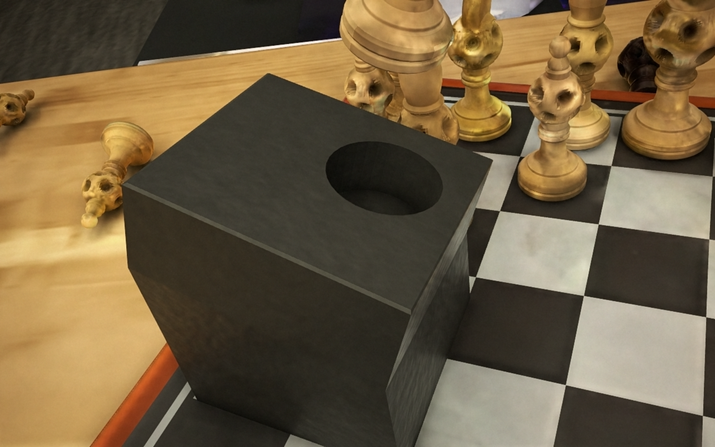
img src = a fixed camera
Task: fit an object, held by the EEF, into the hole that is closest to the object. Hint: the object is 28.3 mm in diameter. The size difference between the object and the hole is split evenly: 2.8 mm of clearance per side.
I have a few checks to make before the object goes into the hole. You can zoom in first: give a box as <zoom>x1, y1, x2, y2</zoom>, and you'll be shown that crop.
<zoom>160, 0, 520, 360</zoom>
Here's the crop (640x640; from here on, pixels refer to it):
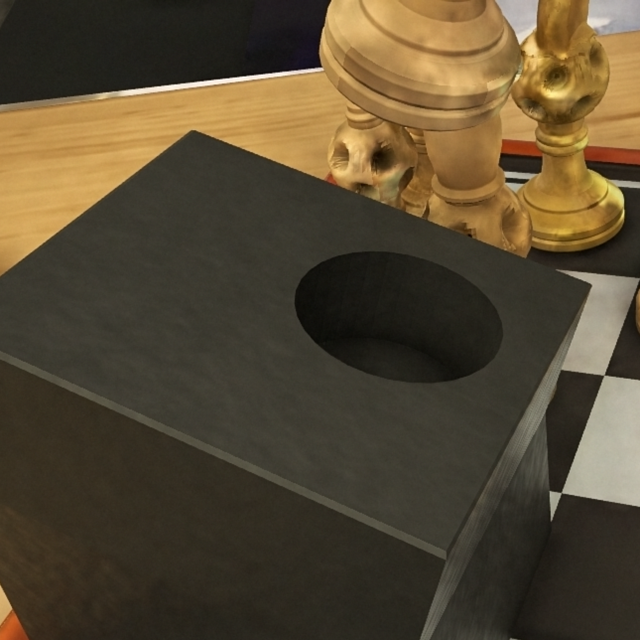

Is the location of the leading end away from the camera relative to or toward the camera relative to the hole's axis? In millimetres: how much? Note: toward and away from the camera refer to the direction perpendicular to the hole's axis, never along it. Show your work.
Leading end at (413, 72), hole at (399, 313)
Gap along the axis ≈ 36.5 mm
Pushed straight in, it lands at (369, 276)
Its miss has a component of 29.1 px away from the camera
Scale that way ≈ 3.57 px/mm
Offset = 29.1 / 3.57 = 8.2 mm
Answer: away, 8.2 mm

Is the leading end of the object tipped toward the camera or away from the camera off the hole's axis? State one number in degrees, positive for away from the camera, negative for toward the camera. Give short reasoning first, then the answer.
If it were straight, the object would be seen about 65° from end-on
It's seen about 57° from end-on
Its tail end leans 65 - 57 = 8° toward the camera, so its leading end points away from the camera
Answer: 8

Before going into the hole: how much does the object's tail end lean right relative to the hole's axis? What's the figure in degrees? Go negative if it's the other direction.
3
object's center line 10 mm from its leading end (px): (430, 12)
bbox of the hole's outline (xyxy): [295, 251, 502, 383]
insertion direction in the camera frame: [-0.17, 0.74, 0.65]
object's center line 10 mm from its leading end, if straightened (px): (428, 6)
